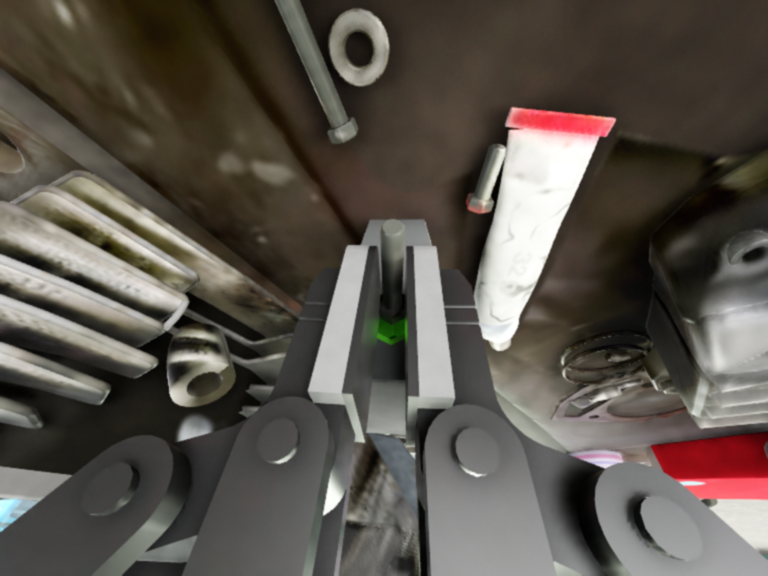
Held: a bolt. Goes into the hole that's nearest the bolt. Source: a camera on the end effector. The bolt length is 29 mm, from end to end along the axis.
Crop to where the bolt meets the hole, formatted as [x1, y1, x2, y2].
[300, 210, 480, 390]
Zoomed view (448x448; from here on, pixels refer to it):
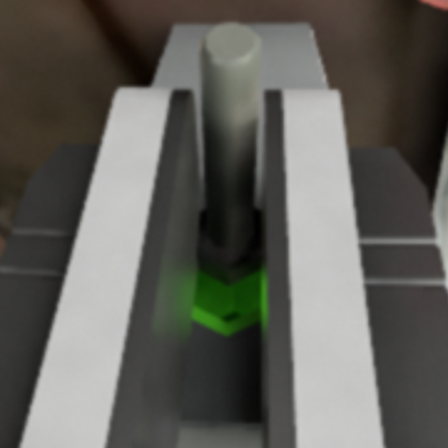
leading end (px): (230, 252)
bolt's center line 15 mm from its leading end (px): (228, 165)
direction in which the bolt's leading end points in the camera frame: [0.04, 0.61, 0.79]
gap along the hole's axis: 1 mm
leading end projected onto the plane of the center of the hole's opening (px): (230, 257)
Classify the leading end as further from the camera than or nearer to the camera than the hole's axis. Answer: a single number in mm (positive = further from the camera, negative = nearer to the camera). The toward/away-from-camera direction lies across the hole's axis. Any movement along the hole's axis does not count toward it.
2
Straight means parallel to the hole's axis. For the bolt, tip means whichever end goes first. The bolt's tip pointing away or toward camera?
away
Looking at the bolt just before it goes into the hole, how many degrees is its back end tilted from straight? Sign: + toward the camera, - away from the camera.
+5°
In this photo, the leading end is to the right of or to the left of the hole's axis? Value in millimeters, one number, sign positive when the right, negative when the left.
0
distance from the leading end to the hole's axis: 2 mm
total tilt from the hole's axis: 5°
